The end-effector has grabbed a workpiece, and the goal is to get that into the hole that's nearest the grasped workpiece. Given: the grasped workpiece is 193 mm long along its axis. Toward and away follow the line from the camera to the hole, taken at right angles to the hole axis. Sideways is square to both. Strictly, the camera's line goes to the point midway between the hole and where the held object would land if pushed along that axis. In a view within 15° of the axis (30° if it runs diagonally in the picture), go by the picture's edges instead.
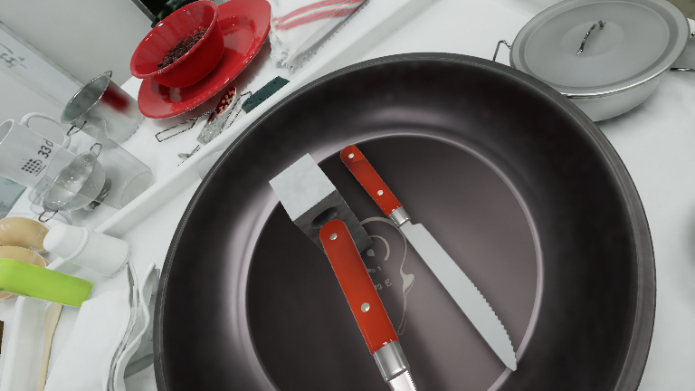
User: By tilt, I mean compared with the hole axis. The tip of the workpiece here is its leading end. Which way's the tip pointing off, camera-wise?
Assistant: Away from the camera.

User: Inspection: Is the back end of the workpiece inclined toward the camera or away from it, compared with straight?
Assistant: The back end is inclined 7° toward the camera.

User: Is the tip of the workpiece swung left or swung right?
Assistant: It's swung right.

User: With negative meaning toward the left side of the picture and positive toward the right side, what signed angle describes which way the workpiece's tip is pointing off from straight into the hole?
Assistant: +7°

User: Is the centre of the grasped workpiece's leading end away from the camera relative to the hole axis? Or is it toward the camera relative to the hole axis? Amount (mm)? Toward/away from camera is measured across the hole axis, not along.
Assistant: 4 mm away

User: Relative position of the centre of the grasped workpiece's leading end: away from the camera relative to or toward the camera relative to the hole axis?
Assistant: Away
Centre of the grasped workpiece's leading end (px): (329, 223)
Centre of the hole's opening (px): (324, 217)
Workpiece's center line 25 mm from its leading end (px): (342, 251)
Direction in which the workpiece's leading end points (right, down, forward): [-0.34, -0.60, 0.72]
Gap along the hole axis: 3 mm
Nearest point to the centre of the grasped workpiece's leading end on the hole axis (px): (326, 220)
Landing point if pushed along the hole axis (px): (327, 220)
